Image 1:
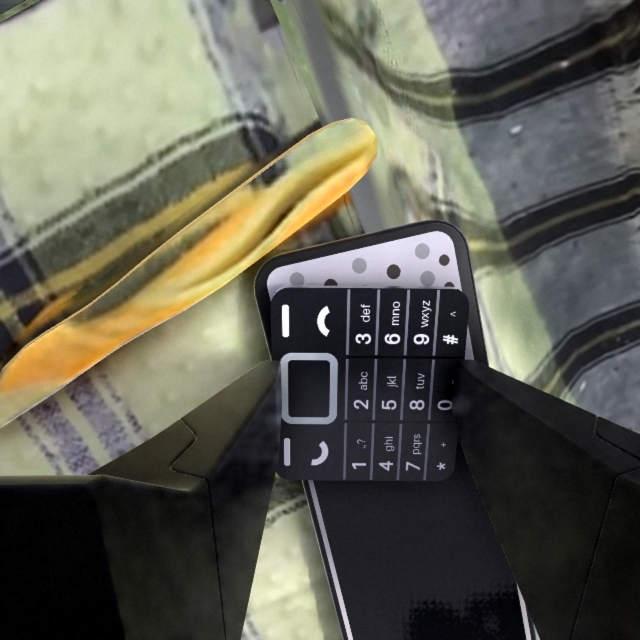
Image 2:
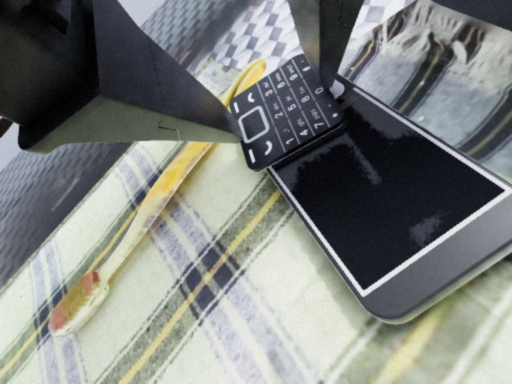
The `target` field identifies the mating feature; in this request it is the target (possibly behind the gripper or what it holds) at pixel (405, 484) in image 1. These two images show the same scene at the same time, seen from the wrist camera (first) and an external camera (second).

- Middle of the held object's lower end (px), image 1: [365, 385]
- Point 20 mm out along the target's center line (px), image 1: [421, 535]
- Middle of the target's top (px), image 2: [326, 143]
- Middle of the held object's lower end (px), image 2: [281, 112]
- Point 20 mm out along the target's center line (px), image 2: [306, 107]
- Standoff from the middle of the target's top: 2.9 mm
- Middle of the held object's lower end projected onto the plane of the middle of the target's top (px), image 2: [284, 116]
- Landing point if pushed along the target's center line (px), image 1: [364, 381]

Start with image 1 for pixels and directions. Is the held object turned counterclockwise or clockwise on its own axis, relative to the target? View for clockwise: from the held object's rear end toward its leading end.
Clockwise

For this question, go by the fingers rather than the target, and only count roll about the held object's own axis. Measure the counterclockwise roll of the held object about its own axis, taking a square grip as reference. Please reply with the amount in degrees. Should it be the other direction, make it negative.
-1

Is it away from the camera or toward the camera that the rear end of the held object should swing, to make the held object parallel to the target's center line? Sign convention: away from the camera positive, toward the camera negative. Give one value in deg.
-5

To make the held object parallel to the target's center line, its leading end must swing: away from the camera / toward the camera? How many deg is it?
5 degrees away

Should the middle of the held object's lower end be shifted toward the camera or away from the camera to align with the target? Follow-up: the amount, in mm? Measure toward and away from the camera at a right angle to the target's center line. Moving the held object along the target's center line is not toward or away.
28.0 mm away

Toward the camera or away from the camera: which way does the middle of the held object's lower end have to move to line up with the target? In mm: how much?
28.0 mm away

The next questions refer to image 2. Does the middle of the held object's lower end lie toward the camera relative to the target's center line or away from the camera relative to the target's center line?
Away

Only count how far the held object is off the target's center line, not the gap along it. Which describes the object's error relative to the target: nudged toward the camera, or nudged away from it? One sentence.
It's nudged away from the camera.
